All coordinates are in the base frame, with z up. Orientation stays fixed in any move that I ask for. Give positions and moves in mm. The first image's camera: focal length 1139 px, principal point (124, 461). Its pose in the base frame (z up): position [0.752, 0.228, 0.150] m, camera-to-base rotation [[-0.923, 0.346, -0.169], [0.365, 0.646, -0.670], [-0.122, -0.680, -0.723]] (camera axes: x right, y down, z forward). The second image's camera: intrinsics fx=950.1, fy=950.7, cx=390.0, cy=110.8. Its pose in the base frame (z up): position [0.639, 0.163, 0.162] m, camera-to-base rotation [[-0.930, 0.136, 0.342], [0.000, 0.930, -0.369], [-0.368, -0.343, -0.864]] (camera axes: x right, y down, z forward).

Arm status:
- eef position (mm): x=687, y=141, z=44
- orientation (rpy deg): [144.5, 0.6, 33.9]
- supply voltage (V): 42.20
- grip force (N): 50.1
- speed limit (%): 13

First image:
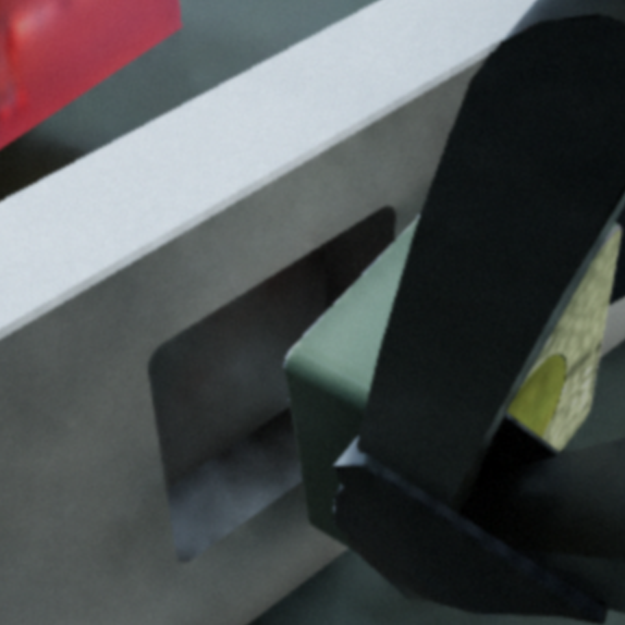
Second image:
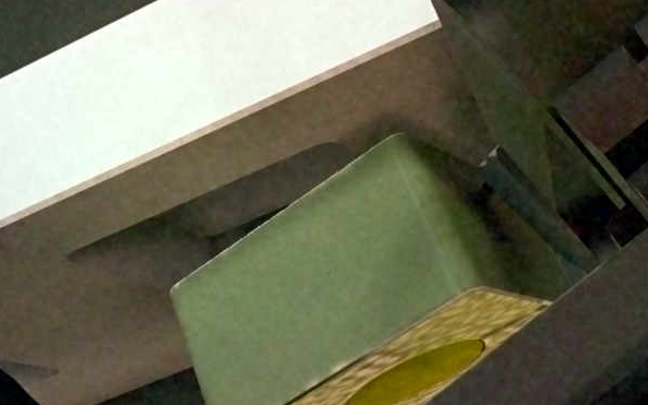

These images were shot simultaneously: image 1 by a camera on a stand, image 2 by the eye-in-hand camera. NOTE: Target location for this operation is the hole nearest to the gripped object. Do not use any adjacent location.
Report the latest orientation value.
[144.5, 0.6, 33.9]
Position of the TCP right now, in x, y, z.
x=687, y=141, z=44
